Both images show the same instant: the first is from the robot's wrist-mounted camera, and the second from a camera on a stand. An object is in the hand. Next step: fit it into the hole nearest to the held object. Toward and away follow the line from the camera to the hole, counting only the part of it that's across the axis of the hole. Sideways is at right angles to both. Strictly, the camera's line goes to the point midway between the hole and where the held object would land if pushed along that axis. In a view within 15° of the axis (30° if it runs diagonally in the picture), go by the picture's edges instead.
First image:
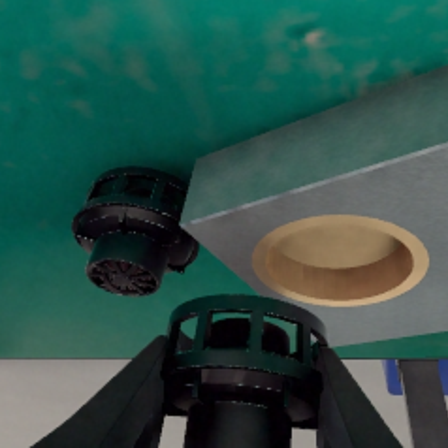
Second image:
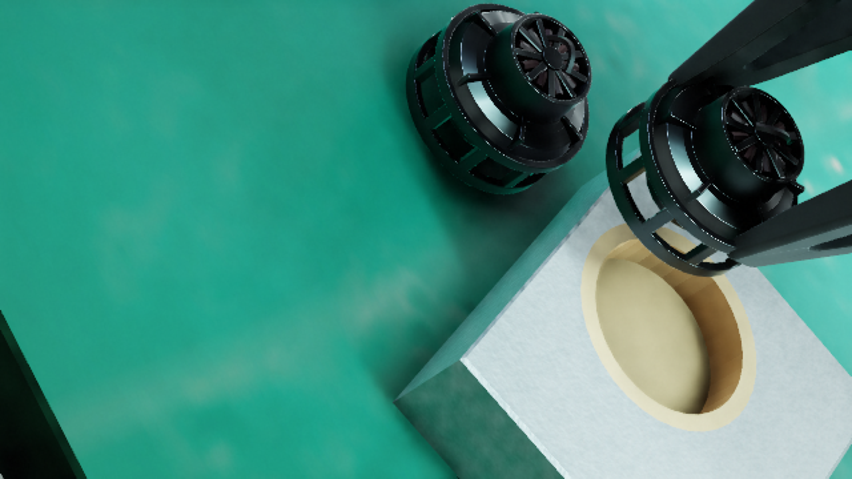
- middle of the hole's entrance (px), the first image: [337, 266]
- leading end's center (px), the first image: [248, 329]
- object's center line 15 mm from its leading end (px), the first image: [241, 402]
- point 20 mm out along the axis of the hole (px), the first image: [343, 347]
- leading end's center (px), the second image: [680, 190]
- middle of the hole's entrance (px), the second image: [670, 325]
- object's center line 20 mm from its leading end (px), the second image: [744, 147]
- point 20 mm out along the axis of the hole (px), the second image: [734, 286]
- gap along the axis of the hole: 17 mm
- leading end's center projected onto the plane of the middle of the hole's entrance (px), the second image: [626, 225]
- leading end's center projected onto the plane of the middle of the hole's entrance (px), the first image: [254, 264]
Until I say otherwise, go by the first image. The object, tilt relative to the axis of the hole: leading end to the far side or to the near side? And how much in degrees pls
0.9° to the near side
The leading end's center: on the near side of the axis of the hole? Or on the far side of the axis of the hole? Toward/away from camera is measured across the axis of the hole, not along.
far side
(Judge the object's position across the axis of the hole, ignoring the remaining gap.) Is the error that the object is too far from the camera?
Yes
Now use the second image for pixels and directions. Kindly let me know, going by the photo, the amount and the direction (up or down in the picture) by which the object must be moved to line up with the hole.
Down, 22 mm
